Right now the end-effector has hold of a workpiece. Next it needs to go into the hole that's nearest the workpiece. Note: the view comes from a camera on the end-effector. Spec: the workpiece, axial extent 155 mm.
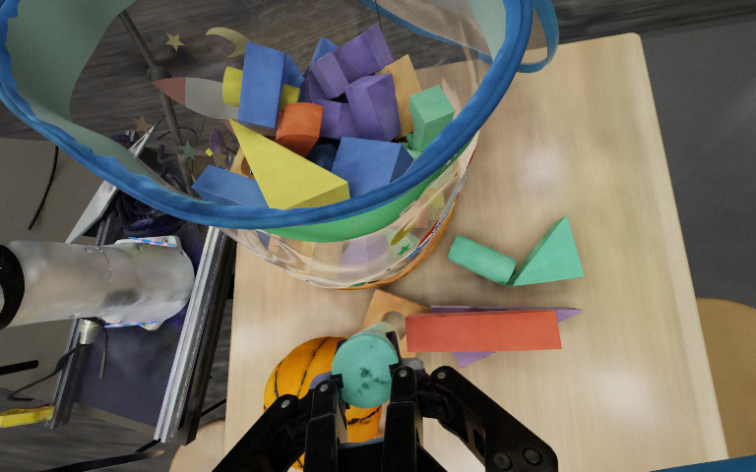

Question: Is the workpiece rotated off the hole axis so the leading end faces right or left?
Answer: left

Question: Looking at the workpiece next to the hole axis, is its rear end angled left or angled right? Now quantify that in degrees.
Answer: 7.3 degrees right

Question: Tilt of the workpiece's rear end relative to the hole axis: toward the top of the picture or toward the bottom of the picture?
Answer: up

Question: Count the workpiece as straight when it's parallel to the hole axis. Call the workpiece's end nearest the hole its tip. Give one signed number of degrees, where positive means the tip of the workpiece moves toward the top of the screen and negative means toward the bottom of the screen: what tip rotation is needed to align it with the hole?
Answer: 4.7

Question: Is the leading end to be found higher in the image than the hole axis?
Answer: no

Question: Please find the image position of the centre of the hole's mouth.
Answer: (393, 326)

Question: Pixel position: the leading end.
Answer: (382, 339)

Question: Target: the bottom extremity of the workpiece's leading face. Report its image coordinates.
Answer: (382, 358)

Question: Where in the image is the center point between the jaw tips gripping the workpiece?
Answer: (369, 346)

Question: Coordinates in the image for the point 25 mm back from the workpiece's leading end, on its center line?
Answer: (380, 342)

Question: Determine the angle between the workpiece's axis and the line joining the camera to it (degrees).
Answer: 6.7

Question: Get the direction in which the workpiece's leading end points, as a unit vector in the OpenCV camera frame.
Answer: [0.08, 0.25, 0.96]

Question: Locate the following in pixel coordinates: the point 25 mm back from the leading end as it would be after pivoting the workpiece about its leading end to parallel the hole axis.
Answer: (377, 344)
